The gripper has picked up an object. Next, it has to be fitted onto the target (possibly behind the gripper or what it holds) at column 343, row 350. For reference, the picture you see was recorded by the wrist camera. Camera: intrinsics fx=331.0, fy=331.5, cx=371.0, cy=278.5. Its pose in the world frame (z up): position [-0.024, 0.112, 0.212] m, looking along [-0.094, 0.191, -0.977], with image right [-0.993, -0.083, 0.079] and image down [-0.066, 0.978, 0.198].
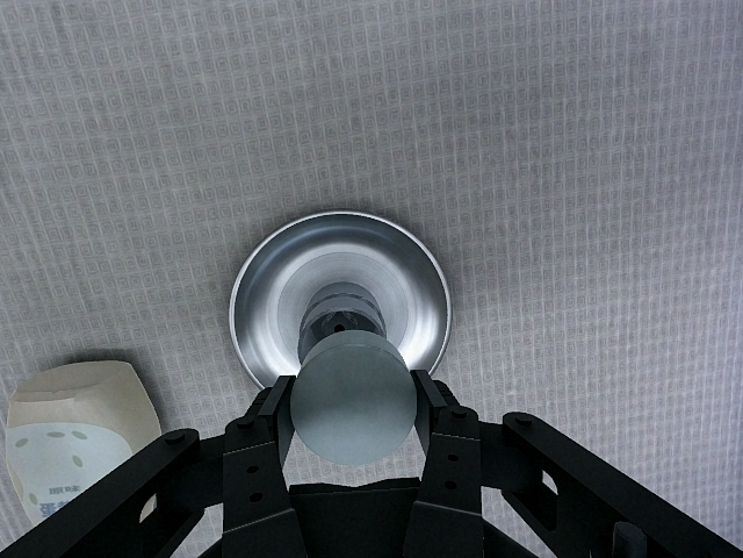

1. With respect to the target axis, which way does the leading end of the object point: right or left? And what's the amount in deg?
right, 1°
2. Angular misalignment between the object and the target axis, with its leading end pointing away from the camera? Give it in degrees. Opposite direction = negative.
6
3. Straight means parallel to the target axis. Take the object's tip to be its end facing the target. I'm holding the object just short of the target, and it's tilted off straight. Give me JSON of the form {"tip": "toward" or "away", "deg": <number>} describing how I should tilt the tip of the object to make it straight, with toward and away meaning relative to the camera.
{"tip": "toward", "deg": 6}
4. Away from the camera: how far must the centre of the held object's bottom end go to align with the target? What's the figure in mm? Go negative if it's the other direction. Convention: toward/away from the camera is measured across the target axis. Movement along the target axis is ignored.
-10.6
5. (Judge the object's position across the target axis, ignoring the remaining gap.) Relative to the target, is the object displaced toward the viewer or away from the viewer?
Away from the viewer
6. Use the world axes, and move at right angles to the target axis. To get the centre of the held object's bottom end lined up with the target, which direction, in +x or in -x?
+x
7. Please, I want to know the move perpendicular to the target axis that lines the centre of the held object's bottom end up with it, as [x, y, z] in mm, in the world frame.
[5.9, -10.1, 0.0]
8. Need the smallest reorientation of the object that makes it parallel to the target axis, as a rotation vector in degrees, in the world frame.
[-6, -2, 0]
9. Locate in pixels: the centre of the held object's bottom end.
(354, 383)
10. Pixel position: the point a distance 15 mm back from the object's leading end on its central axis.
(354, 398)
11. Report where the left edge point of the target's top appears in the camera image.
(297, 352)
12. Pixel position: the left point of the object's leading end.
(298, 385)
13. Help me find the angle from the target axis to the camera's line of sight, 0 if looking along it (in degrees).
24°
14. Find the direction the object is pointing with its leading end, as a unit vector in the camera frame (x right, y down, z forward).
[-0.06, -0.10, 0.99]
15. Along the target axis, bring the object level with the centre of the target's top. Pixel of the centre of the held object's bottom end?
(353, 369)
